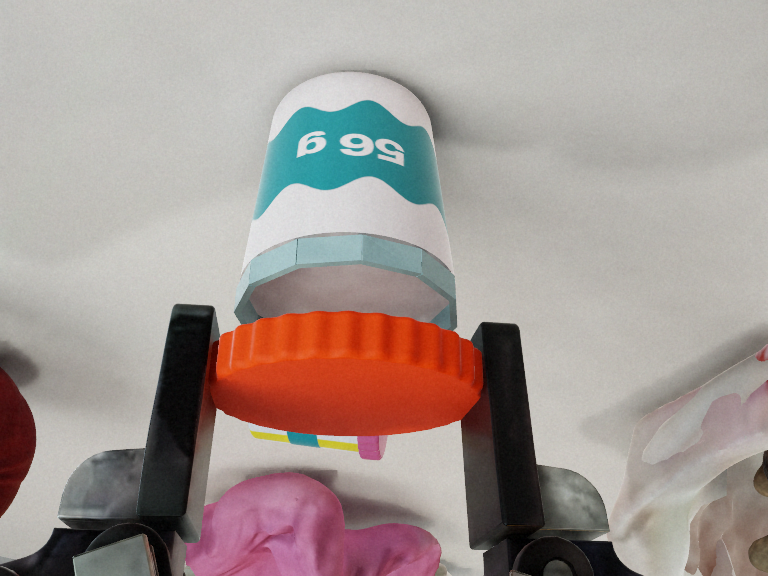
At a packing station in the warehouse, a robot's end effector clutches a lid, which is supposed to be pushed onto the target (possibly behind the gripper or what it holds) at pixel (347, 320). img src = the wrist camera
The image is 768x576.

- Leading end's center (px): (346, 363)
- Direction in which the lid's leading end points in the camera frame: [0.01, -0.90, 0.43]
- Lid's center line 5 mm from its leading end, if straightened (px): (346, 388)
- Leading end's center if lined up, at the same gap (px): (346, 374)
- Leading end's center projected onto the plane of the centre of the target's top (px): (348, 308)
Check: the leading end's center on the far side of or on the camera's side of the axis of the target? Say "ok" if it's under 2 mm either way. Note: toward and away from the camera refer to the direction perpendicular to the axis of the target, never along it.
Camera's side
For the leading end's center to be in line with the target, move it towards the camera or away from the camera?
Away
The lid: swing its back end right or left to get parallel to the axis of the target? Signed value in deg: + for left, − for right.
0
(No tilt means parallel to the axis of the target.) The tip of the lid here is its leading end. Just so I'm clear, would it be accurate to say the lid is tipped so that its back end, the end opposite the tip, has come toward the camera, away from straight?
No
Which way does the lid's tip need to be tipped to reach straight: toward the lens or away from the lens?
Away from the lens, by 5°.
